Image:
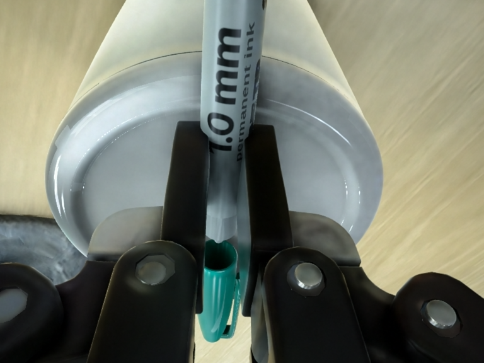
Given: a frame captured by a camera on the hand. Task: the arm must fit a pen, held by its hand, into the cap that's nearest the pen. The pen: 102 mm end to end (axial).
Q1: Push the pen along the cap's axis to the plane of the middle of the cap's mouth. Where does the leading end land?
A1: (217, 255)
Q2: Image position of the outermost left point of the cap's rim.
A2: (198, 253)
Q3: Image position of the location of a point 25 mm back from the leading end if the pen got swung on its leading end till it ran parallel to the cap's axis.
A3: (222, 178)
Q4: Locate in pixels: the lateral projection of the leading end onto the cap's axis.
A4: (217, 240)
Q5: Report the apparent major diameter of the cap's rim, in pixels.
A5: 36
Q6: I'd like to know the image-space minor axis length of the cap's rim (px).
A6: 29
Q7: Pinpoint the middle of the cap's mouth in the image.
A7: (216, 254)
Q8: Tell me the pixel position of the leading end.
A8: (218, 241)
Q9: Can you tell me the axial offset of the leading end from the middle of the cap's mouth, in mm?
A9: 7
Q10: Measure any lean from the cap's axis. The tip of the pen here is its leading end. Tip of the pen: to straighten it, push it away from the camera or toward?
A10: Toward
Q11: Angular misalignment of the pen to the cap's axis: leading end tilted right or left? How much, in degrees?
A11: 0.5° left
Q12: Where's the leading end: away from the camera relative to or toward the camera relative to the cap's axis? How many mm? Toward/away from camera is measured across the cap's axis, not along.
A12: 0 mm
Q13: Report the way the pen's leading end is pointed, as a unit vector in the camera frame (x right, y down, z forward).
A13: [-0.08, 0.69, 0.72]
